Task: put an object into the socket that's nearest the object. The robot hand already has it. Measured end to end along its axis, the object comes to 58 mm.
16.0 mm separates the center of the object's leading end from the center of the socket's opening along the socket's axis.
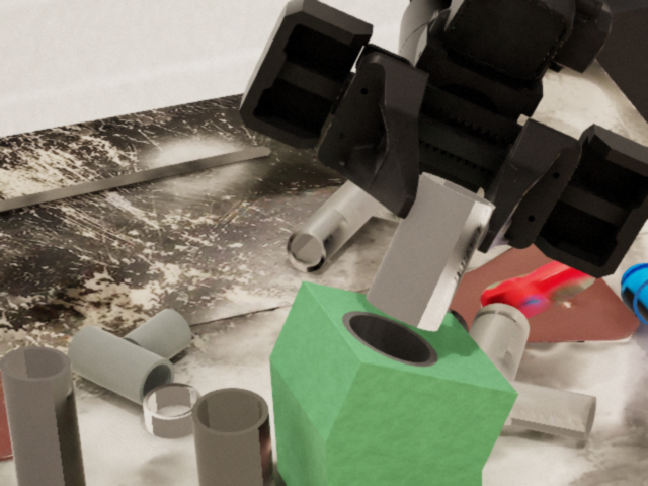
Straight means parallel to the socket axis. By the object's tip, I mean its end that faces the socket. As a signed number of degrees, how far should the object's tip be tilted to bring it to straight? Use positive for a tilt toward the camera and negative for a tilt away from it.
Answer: -9.8°

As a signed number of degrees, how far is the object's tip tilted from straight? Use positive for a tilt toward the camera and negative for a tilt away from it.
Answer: +9.8°

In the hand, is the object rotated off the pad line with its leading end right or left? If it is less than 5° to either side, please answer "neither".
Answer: neither

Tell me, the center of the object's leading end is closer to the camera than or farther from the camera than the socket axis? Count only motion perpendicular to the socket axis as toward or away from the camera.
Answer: closer

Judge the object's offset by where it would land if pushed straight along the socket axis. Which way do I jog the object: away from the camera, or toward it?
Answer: away

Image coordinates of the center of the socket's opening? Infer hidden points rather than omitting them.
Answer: (390, 338)

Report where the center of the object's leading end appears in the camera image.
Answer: (401, 314)

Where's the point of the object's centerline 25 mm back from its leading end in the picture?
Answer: (426, 260)

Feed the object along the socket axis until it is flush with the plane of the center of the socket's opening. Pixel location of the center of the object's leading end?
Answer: (387, 346)

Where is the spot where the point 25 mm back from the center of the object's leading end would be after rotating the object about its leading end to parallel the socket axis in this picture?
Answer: (425, 262)

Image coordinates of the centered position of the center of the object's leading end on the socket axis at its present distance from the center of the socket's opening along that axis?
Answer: (405, 306)
